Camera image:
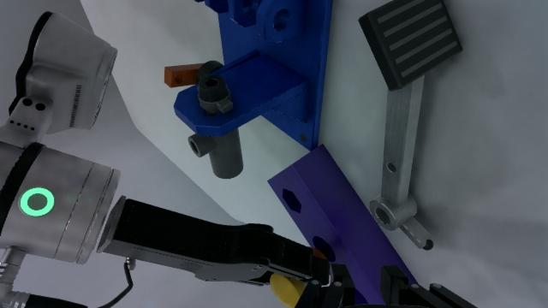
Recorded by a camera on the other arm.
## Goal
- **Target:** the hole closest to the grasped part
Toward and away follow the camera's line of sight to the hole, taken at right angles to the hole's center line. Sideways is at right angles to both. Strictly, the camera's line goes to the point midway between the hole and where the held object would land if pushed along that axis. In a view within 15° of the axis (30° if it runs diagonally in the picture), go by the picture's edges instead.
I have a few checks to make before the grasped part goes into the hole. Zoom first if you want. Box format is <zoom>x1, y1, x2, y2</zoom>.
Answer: <zoom>230, 158, 380, 308</zoom>
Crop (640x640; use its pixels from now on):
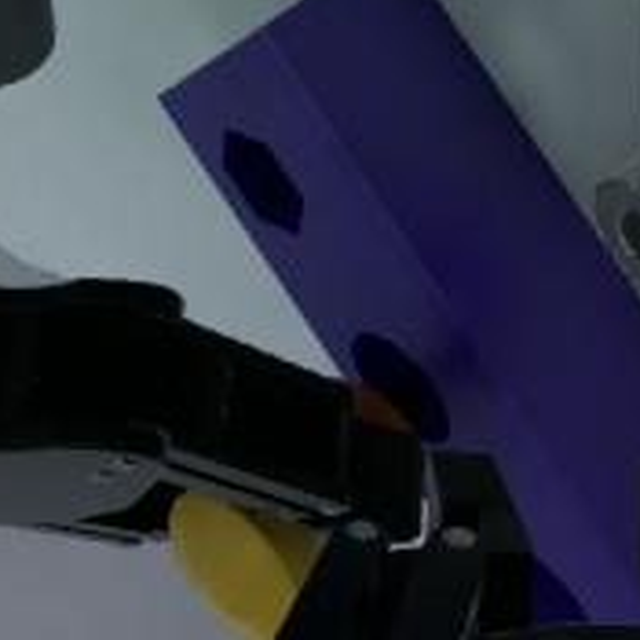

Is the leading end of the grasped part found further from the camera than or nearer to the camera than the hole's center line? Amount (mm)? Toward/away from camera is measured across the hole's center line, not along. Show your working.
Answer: Leading end at (409, 398), hole at (399, 388)
Gap along the axis ≈ 3.8 mm
Pushed straight in, it lands at (423, 386)
Its miss has a component of 19.4 px nearer to the camera
Scale that way ≈ 2.19 px/mm
Offset = 19.4 / 2.19 = 8.9 mm
Answer: Nearer, 8.9 mm

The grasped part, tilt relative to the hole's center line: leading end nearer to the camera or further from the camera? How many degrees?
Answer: Further, 13 deg

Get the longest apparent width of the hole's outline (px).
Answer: 138 px

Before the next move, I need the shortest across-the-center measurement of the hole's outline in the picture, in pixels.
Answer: 55 px

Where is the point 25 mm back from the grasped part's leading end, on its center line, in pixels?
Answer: (329, 476)

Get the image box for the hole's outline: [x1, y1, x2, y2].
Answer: [351, 332, 449, 443]

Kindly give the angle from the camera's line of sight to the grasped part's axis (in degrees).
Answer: 52 deg

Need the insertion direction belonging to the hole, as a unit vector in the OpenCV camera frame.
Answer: [0.75, -0.48, 0.46]

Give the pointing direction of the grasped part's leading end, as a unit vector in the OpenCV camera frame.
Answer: [0.67, -0.38, 0.64]

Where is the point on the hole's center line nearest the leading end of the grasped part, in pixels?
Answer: (385, 399)
